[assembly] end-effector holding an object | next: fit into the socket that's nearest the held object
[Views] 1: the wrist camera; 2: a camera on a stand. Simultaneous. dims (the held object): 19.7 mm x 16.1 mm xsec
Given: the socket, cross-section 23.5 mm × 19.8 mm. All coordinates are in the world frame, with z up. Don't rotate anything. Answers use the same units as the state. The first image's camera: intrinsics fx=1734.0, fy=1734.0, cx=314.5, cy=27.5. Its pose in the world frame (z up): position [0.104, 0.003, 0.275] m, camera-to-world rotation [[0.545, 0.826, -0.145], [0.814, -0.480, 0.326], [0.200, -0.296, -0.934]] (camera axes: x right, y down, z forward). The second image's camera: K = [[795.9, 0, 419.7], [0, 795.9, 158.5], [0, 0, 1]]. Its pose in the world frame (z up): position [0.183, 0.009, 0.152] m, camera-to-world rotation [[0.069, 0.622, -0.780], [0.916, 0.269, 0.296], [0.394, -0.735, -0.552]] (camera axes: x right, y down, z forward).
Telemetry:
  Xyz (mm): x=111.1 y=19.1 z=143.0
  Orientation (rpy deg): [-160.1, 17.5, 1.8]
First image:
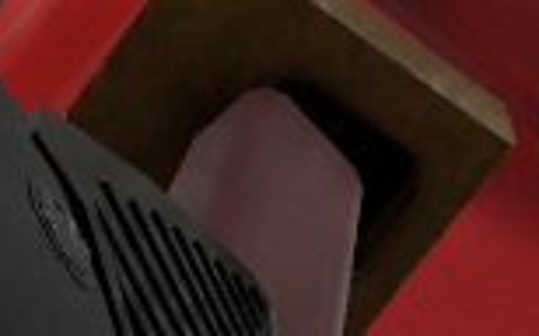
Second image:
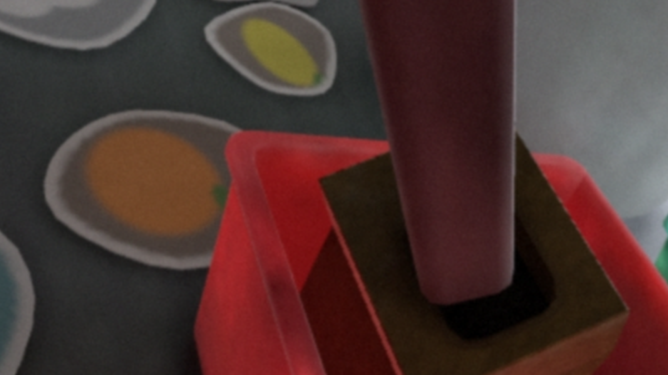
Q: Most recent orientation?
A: [-160.1, 17.5, 1.8]
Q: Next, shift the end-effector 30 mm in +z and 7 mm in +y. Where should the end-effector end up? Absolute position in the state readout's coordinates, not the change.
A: x=111.1 y=26.1 z=173.0
